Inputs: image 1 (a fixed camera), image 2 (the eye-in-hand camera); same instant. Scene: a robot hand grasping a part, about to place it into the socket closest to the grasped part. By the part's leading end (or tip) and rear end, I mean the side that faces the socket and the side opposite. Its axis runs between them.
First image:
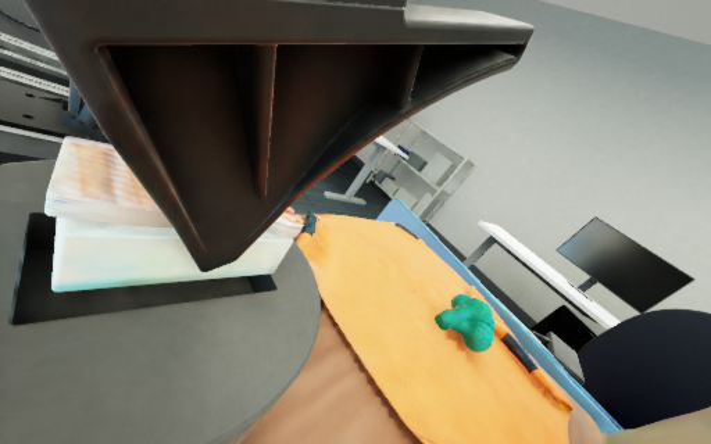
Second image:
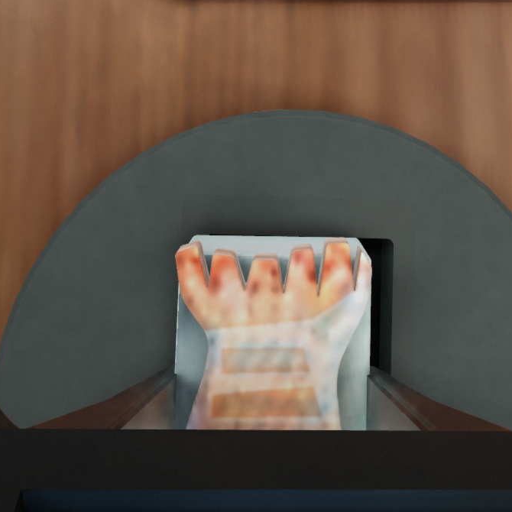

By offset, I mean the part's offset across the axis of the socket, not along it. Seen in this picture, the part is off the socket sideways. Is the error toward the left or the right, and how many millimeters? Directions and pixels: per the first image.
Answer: Toward the right, 1.0 mm
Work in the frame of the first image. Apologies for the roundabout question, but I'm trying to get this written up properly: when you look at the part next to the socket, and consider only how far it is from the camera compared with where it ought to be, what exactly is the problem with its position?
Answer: It's too far from the camera
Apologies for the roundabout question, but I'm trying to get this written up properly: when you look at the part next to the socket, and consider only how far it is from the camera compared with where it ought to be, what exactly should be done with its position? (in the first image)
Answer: Move it closer to the camera
